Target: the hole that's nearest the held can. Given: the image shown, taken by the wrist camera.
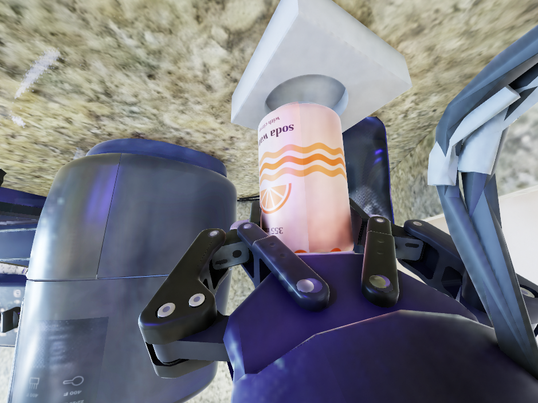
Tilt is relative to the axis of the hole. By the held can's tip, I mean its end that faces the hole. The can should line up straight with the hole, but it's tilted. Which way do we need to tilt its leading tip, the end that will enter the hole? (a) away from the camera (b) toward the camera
a
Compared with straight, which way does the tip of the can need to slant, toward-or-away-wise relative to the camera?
Away from the camera
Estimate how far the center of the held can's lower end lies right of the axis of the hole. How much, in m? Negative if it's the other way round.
-0.007
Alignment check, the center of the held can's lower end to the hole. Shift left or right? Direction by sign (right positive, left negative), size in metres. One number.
0.007
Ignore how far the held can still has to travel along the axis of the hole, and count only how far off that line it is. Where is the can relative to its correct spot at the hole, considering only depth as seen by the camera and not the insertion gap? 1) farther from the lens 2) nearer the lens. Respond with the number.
2
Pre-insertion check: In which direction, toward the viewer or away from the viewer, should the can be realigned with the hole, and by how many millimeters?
Away from the viewer, 6 mm
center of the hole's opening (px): [305, 108]
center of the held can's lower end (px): [297, 117]
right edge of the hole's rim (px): [347, 102]
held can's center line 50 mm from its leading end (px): [301, 176]
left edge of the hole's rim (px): [265, 114]
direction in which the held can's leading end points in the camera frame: [-0.04, -0.98, 0.18]
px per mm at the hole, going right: 1.2
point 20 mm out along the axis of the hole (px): [306, 128]
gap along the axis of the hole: 0.013 m
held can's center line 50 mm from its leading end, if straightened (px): [301, 173]
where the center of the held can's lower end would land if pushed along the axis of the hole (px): [296, 105]
